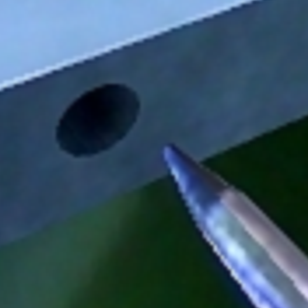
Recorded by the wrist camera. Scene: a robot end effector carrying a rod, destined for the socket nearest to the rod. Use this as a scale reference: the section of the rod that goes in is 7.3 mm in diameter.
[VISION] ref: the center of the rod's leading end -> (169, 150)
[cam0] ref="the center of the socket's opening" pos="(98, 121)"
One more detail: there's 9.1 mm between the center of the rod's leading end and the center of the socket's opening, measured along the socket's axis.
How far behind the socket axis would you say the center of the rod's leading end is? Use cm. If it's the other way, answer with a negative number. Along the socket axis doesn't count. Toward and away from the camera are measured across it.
0.15
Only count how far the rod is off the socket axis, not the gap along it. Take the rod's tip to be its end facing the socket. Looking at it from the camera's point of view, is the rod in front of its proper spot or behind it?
behind
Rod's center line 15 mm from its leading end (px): (234, 226)
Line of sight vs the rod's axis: 55 degrees
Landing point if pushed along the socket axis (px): (131, 105)
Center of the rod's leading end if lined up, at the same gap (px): (136, 166)
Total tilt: 1 degree
